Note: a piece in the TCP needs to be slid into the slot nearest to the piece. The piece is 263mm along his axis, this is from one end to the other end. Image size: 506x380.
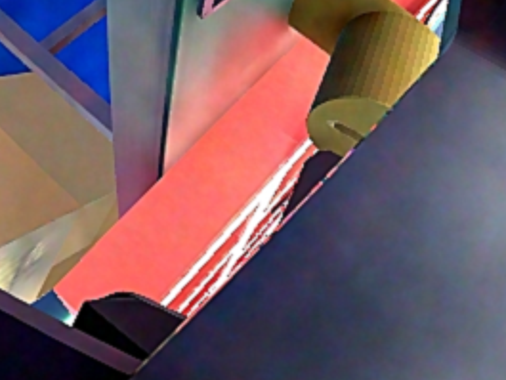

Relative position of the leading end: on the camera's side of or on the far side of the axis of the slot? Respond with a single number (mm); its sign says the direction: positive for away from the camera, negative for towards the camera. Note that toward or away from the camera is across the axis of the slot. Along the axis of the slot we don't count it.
1

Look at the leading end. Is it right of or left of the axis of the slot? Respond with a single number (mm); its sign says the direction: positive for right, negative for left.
-4

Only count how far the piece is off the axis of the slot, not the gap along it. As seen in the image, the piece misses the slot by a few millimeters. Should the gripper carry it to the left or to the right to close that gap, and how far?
To the right, 4 mm
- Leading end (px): (342, 159)
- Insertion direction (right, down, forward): [0.34, -0.79, 0.50]
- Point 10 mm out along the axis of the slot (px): (356, 168)
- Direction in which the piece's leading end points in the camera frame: [0.33, -0.79, 0.52]

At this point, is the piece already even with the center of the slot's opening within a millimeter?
No
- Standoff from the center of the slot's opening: 8 mm
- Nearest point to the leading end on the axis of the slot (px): (358, 162)
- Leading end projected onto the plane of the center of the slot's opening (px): (350, 137)
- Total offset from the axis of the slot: 5 mm
